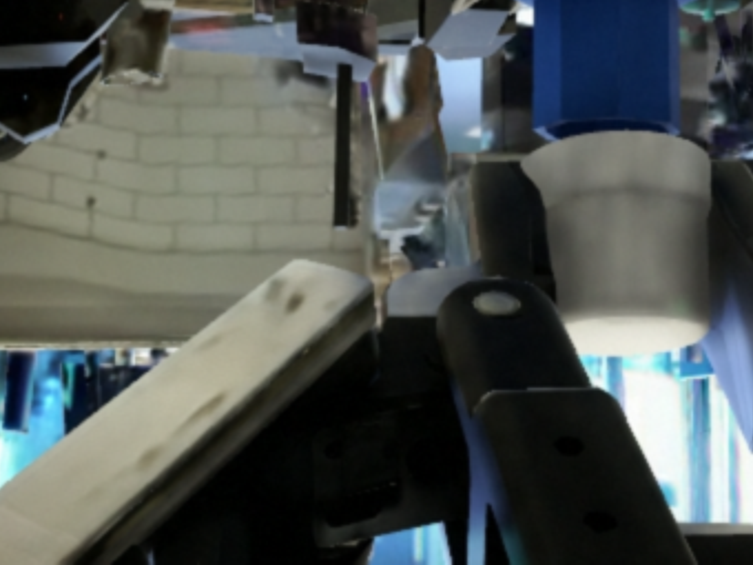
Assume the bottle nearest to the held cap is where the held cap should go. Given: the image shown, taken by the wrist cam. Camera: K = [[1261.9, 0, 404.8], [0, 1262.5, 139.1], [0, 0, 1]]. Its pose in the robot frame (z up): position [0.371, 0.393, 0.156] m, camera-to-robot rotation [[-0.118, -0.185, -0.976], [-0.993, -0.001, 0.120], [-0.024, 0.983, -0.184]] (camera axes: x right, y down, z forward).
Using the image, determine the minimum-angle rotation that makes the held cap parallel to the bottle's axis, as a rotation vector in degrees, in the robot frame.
[-3, -13, 0]

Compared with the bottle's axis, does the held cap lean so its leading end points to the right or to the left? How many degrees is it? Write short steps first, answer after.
Leading end at (612, 168)
20 mm back along its center line: (622, 314)
If it were straight, that would be at (613, 320)
The difference has a component of 8.5 px to the right
At about 7.91 px/mm, that's 8.5 / 7.91 = 1.1 mm
Its rear end leans asin(1.1 / 20) = 3° that way, so its leading end points to the left
Answer: left, 3°

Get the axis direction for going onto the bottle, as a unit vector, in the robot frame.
[0.00, 0.00, -1.00]

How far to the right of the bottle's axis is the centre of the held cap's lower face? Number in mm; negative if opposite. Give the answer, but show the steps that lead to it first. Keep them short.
Leading end at (612, 168), bottle at (606, 131)
Gap along the axis ≈ 5.9 mm
Pushed straight on, it lands at (612, 124)
Its miss has a component of 5.4 px to the right
Scale that way ≈ 7.47 px/mm
Offset = 5.4 / 7.47 = 0.7 mm
Answer: +0.7

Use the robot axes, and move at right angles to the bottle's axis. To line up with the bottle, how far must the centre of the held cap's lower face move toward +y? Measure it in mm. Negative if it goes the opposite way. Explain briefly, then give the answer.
Move to the right ≈ -0.7 mm, along [0.04, -1.00, 0.00]
Move away from the viewer ≈ 4.7 mm, along [-1.00, -0.04, 0.00]
y: -0.7 × -1.0 + 4.7 × -0.04 = 0.5 mm
Answer: +0.5

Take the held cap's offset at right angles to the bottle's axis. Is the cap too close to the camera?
Yes.

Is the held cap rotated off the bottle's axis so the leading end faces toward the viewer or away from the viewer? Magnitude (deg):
away, 13°

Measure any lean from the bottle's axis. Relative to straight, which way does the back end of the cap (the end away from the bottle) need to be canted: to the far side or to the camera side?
Far side

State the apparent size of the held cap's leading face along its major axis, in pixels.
194 px

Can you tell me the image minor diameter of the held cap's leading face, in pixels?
72 px

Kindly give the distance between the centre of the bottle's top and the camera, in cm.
17.6 cm
